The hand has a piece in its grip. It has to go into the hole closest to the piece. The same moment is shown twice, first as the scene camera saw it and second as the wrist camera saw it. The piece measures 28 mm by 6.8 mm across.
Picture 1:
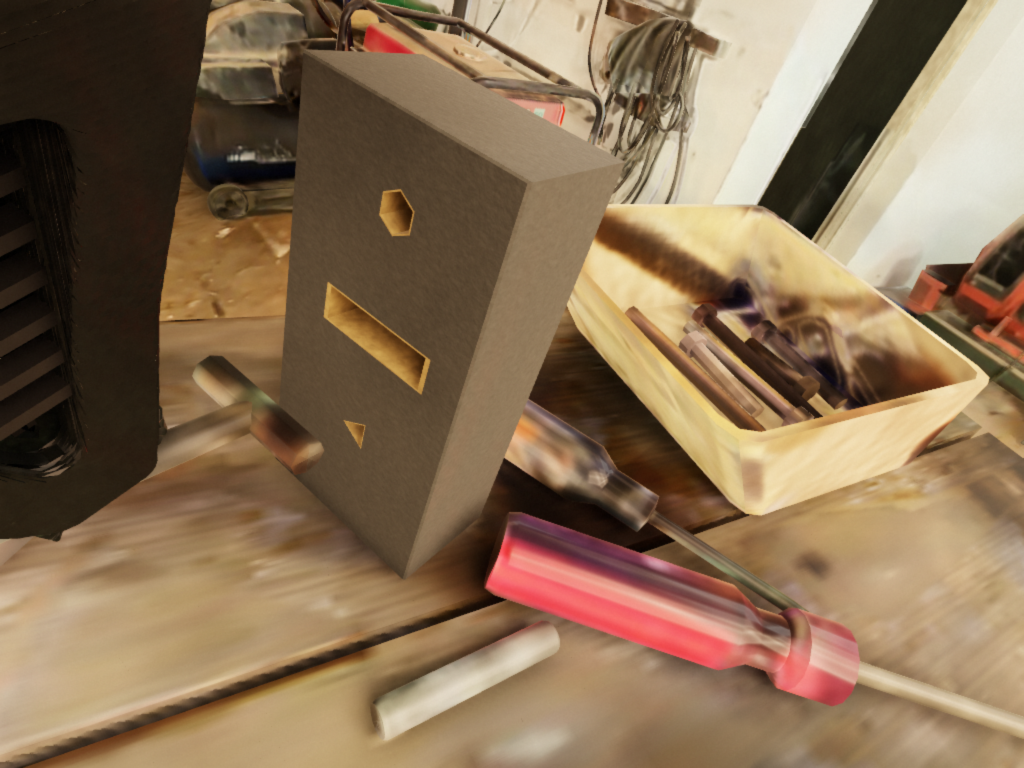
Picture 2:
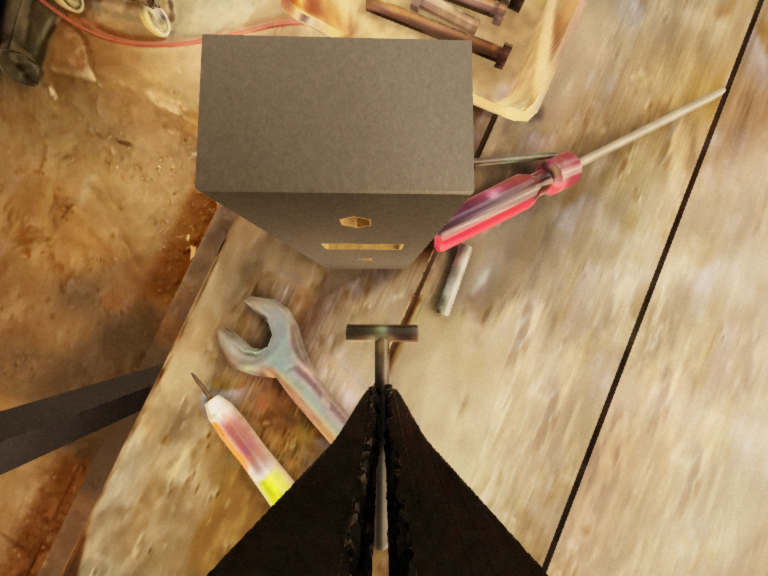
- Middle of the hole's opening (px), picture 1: [373, 337]
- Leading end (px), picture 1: [273, 405]
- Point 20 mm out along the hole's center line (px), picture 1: [299, 367]
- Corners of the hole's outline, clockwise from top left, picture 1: [331, 286], [425, 358], [417, 390], [327, 318]
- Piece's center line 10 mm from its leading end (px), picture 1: [221, 426]
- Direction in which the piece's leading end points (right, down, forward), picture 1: [0.58, -0.34, 0.74]
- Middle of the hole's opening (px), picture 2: [363, 246]
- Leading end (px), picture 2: [382, 324]
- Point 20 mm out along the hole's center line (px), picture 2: [362, 294]
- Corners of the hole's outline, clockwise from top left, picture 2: [324, 243], [400, 244], [398, 249], [329, 248]
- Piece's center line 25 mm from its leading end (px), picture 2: [381, 389]
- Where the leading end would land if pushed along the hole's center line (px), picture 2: [382, 245]
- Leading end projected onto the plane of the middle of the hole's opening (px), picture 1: [400, 348]
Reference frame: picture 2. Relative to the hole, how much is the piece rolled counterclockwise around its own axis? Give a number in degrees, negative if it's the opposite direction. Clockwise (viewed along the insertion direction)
1.2
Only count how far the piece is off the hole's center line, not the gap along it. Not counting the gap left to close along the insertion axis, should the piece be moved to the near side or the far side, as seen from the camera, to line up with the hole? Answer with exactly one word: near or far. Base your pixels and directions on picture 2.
far
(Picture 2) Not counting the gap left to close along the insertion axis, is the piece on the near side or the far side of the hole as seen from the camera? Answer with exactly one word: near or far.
near
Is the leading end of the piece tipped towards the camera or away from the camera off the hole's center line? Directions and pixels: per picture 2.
Away
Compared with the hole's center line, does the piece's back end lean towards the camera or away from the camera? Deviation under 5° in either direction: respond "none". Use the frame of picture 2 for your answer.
none
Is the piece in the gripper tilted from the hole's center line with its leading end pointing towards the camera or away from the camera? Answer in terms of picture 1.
Away
